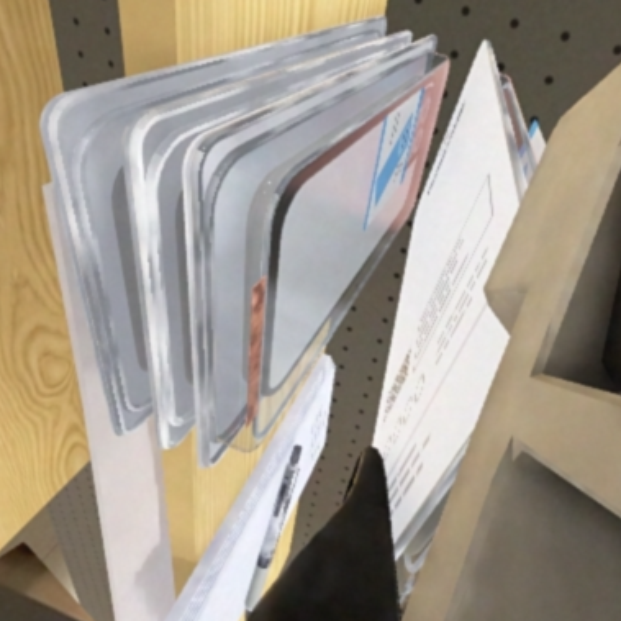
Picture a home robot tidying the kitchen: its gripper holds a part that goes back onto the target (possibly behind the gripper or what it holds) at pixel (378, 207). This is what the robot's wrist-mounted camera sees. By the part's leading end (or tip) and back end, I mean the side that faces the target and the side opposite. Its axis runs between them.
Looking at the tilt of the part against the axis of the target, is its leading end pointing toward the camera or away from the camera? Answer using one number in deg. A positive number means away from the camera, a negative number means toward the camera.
-12
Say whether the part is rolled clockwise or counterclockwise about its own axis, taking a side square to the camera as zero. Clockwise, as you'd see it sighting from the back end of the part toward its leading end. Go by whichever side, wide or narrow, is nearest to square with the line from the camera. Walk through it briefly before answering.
Across its leading end, its midline runs from [394, 326] to [496, 90]
Square to the camera, that would run from [390, 365] to [483, 89]
So it's rolled about 31° counterclockwise
=> counterclockwise
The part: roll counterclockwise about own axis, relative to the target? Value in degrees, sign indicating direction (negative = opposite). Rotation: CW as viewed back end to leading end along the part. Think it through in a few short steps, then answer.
Across its leading end, its midline runs from [394, 326] to [496, 90]
Matched to the target, that would run from [394, 327] to [496, 89]
So it's rolled about 1° counterclockwise
=> 1
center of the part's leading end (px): [436, 228]
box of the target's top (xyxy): [244, 55, 453, 476]
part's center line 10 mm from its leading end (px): [462, 237]
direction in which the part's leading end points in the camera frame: [-0.95, -0.32, -0.05]
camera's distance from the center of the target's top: 18.1 cm
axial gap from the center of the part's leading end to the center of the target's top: 25.3 mm
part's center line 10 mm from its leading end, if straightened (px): [462, 237]
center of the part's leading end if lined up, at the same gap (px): [439, 227]
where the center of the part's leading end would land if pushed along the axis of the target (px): [372, 206]
